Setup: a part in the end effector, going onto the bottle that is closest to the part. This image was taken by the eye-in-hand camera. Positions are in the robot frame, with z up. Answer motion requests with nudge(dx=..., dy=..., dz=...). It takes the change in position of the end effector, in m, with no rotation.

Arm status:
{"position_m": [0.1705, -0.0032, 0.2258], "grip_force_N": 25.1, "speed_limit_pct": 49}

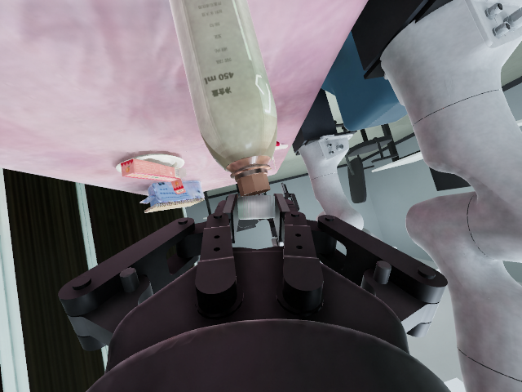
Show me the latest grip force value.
25.1 N
